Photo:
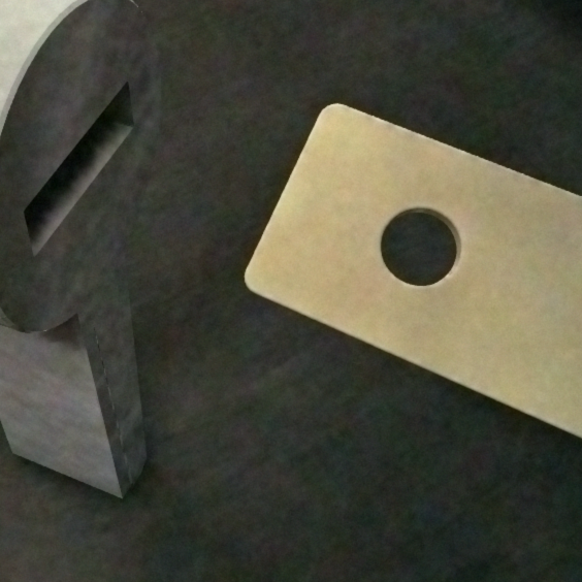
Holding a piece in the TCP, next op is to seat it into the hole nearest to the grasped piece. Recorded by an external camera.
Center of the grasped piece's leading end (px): (281,194)
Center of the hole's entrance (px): (82,165)
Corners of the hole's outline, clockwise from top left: (128,80), (134,126), (34,258), (23,211)
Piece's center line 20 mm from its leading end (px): (424,255)
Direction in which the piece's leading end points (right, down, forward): [-0.89, -0.39, 0.24]
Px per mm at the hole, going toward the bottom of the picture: 7.0
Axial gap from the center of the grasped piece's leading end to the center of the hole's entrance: 2.90 cm
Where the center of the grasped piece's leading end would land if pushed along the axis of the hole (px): (92,144)
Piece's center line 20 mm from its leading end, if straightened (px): (429,234)
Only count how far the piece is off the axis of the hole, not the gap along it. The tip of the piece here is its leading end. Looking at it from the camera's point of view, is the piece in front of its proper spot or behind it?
behind
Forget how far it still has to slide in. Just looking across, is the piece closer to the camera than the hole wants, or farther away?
farther away
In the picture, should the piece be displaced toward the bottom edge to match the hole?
Yes
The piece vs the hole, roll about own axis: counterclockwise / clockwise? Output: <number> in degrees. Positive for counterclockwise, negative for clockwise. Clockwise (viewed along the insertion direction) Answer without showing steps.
39
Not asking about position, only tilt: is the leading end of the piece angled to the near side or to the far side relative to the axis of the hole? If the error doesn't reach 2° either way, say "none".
Near side
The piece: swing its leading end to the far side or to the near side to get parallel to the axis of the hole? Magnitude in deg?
12° to the far side
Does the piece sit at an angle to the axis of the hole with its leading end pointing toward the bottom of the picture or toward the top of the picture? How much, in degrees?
8° up
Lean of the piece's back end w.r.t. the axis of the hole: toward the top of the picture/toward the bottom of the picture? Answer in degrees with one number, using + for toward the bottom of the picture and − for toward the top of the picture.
8
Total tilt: 15°
